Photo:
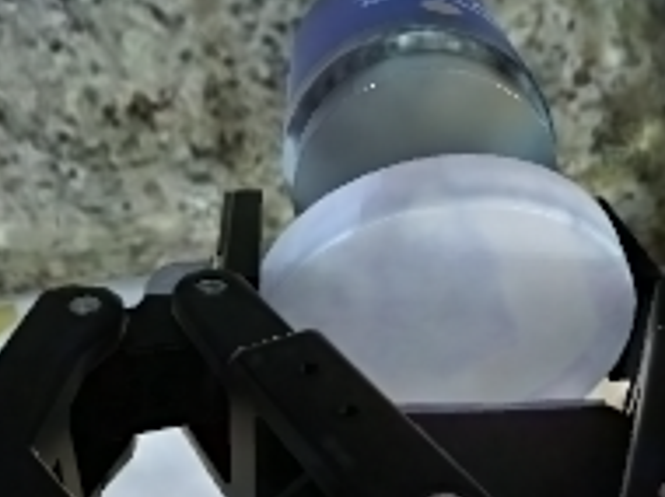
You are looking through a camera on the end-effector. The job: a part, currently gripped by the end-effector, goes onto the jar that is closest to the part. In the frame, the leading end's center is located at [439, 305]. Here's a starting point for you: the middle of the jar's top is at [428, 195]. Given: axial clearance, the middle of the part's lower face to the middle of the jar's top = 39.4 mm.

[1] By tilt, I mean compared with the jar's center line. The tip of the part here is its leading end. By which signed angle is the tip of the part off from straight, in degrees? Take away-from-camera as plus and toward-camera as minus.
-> -10°
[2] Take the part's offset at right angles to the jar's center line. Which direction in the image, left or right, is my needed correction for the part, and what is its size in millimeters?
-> Right, 2.8 mm
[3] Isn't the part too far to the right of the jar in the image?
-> No
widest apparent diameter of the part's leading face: 375 px
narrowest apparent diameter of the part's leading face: 256 px
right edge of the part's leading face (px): [621, 263]
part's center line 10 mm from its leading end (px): [447, 348]
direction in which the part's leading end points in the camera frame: [-0.02, -0.63, 0.77]
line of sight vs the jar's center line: 29°
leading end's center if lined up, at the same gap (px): [454, 302]
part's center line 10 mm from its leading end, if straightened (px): [447, 341]
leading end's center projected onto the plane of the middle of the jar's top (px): [415, 198]
